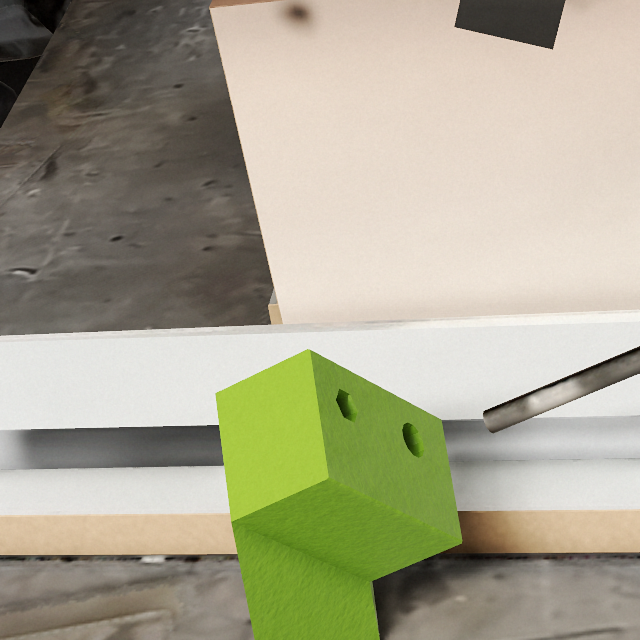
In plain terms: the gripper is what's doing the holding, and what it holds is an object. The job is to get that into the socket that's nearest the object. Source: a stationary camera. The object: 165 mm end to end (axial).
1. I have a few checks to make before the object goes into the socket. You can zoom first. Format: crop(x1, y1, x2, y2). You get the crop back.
crop(400, 350, 610, 560)
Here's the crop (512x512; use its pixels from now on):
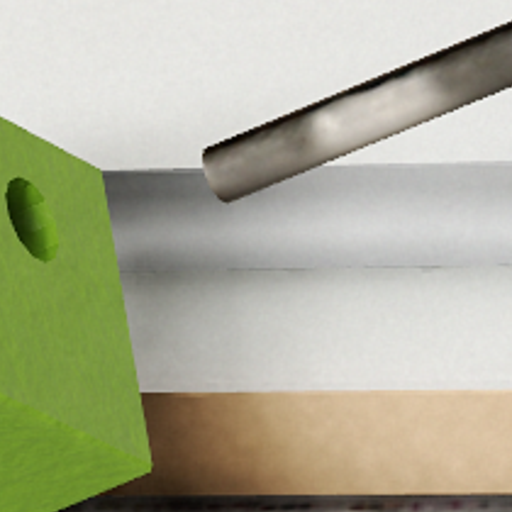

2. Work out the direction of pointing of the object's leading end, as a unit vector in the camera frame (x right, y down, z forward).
[-0.81, 0.37, 0.45]

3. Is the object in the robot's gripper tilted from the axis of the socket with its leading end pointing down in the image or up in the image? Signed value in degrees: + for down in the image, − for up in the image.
-1

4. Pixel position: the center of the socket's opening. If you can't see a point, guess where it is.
(32, 219)

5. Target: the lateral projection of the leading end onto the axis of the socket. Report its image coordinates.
(184, 151)

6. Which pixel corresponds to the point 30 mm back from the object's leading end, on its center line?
(446, 80)

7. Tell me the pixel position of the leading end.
(218, 175)

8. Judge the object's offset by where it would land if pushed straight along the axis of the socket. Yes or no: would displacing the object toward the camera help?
Yes

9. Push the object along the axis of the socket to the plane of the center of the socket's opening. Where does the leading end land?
(66, 242)

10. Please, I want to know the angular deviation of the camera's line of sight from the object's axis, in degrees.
66 degrees
